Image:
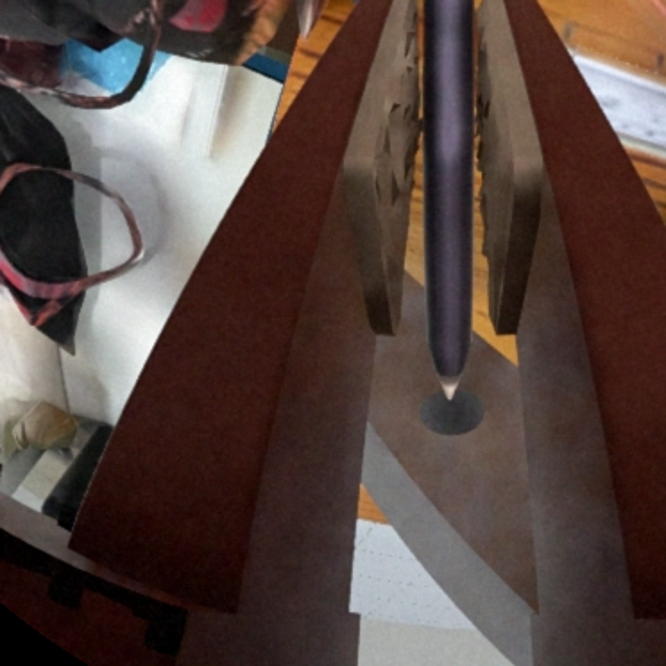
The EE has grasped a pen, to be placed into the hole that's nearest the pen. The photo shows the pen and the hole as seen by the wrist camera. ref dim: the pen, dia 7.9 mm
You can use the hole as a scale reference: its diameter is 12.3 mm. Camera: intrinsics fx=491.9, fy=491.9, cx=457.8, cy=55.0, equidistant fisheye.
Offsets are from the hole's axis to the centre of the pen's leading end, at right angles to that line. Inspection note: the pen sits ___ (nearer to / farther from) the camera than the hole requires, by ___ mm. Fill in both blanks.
Farther from, 2.8 mm
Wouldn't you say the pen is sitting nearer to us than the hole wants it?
No
